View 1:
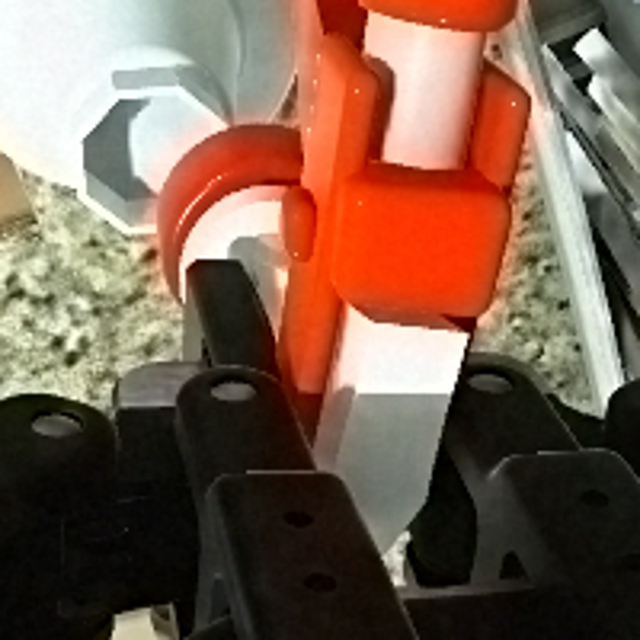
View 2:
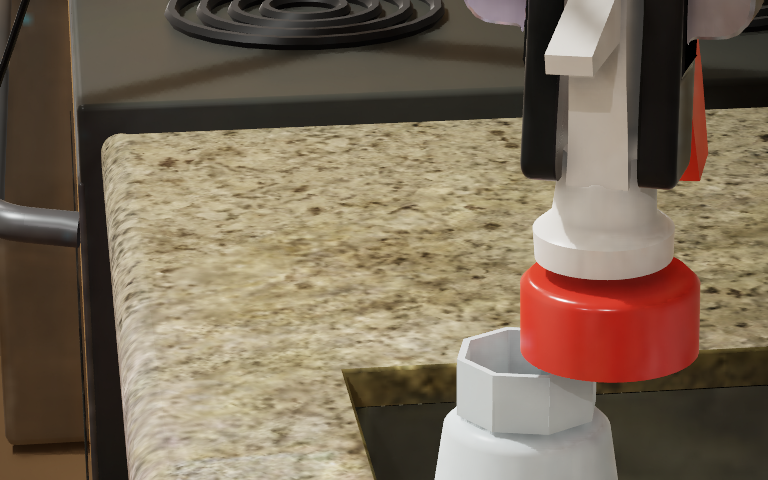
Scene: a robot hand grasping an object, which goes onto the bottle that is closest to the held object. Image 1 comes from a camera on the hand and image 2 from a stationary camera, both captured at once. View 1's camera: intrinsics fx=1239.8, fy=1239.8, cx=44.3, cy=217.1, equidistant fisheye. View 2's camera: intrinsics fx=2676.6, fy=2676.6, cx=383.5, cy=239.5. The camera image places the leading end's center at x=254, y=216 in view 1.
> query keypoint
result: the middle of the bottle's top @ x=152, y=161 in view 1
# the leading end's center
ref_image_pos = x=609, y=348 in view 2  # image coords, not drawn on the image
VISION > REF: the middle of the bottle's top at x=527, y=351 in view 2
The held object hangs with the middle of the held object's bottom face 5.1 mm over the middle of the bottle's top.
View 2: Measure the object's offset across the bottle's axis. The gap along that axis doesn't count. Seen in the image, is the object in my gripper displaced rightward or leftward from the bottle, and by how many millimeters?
Rightward, 15 mm
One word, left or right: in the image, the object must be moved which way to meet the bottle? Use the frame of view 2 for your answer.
left
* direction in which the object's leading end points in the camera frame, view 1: [0.01, -0.42, 0.91]
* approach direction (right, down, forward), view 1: [0.01, -0.41, 0.91]
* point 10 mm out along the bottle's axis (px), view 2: x=528, y=302
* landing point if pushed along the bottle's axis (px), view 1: x=250, y=204
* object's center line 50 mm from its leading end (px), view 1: x=307, y=379
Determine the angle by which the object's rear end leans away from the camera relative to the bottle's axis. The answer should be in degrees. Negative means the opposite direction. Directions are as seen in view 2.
-1
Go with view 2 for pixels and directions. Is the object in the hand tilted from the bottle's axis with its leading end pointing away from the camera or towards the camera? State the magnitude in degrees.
away, 1°
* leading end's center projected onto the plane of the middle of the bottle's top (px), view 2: x=608, y=373
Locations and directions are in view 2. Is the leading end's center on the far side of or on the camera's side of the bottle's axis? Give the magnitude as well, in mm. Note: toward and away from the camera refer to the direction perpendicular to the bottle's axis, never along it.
camera's side, 10 mm
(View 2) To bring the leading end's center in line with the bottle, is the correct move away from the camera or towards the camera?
away
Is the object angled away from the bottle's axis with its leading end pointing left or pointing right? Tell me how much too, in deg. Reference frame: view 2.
right, 1°
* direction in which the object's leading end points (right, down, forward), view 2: [0.02, 0.94, 0.34]
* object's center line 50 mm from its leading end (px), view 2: x=612, y=88
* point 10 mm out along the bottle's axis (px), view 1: x=157, y=185
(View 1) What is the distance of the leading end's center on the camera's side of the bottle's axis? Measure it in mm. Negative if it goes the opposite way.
-12
